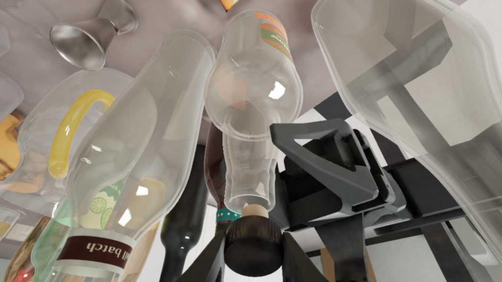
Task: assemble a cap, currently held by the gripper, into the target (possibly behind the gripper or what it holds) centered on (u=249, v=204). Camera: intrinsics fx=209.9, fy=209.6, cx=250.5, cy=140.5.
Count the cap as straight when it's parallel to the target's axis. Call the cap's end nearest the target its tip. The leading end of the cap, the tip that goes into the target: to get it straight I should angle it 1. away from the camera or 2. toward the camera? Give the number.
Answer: 2

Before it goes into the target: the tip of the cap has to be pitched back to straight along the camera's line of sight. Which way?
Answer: Toward the lens

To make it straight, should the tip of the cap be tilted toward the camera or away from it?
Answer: The tip should be tilted 23° toward the camera.

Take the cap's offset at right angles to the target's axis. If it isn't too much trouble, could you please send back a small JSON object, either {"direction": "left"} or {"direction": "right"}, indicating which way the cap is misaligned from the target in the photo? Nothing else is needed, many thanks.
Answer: {"direction": "right"}
